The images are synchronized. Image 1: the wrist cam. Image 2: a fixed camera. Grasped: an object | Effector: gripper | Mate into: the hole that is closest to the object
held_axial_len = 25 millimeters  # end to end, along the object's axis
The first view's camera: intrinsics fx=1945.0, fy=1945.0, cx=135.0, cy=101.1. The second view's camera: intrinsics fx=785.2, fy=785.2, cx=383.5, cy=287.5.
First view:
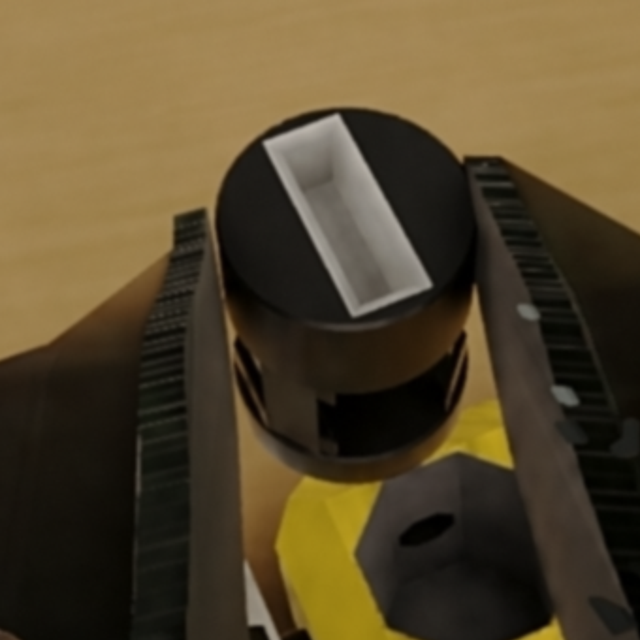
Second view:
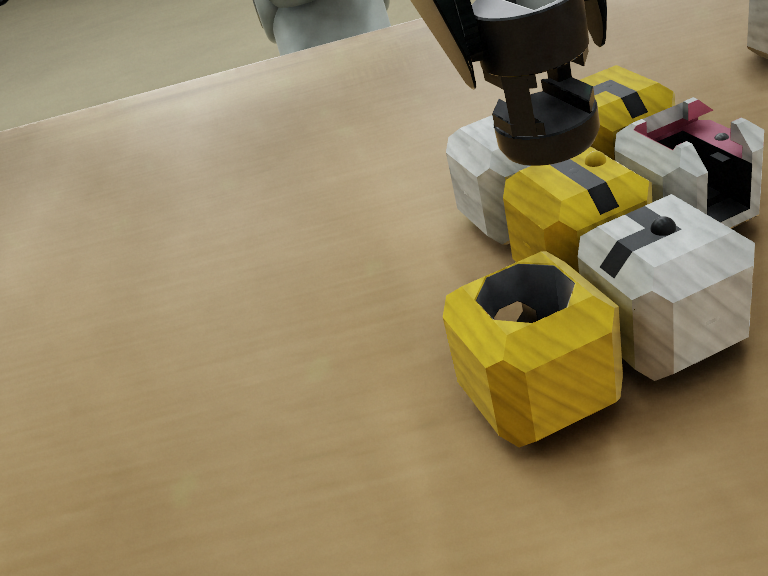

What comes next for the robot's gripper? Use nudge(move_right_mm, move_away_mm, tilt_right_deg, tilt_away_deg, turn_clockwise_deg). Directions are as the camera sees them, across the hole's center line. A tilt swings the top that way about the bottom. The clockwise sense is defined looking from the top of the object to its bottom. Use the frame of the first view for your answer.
nudge(7.6, -0.7, -3, 0, 0)
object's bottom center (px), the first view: (351, 390)
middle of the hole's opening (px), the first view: (463, 549)
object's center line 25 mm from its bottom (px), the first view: (345, 214)
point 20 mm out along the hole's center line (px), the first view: (458, 450)
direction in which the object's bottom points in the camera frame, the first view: [0.10, 0.57, 0.81]
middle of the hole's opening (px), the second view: (524, 291)
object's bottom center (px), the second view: (549, 143)
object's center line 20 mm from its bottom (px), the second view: (529, 29)
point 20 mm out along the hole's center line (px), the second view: (511, 203)
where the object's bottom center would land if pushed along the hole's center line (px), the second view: (565, 285)
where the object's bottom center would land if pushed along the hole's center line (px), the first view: (374, 548)
